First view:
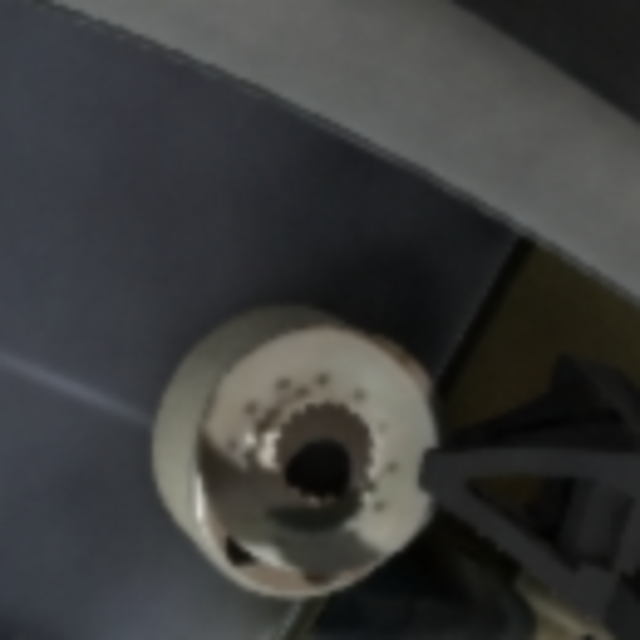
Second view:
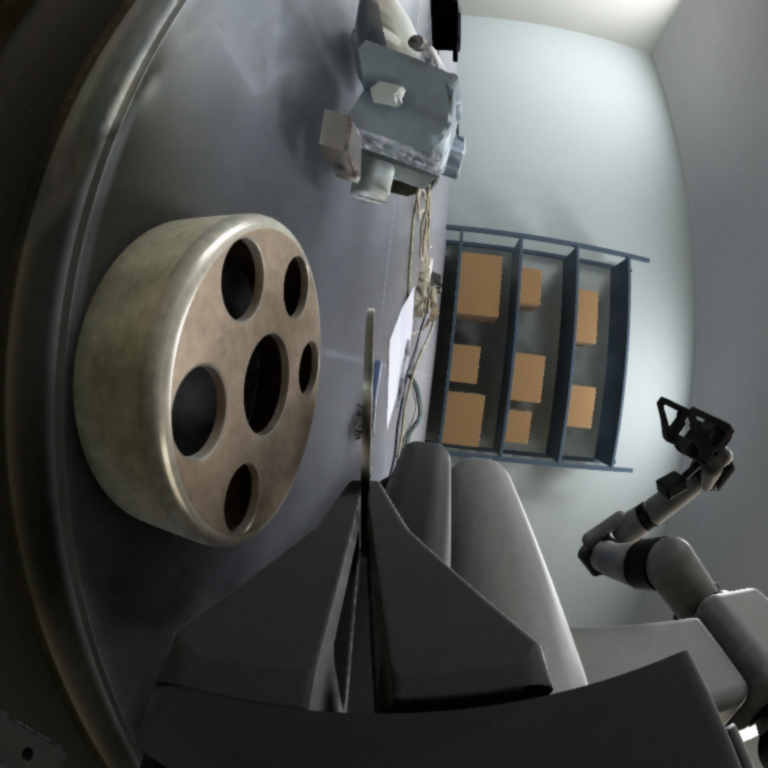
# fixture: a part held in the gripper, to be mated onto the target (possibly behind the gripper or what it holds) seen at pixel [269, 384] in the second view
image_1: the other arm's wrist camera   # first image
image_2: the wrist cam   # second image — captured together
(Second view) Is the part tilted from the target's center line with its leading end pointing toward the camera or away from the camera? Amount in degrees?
toward, 10 degrees

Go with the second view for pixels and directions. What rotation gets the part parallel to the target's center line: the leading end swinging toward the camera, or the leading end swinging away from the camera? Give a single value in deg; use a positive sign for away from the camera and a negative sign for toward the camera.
+10

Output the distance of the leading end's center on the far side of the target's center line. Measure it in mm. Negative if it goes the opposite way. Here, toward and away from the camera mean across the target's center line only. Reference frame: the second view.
+31

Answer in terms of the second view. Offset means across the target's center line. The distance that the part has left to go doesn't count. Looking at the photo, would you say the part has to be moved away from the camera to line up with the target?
No

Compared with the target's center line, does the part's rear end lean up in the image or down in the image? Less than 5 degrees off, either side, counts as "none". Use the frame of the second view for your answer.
up

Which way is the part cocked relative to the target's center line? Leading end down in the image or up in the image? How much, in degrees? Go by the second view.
down, 6 degrees

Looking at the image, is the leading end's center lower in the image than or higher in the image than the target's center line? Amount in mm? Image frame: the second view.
lower, 12 mm

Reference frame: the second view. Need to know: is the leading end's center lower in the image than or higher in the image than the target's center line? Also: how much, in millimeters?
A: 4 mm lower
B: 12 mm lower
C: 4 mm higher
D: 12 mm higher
B
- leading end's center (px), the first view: (325, 452)
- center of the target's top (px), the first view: (320, 479)
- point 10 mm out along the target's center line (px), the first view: (335, 494)
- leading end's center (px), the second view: (365, 433)
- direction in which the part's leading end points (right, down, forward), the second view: [-1.00, -0.02, -0.03]
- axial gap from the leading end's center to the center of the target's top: 26 mm
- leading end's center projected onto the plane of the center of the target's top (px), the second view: (299, 423)
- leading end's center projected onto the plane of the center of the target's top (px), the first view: (282, 411)
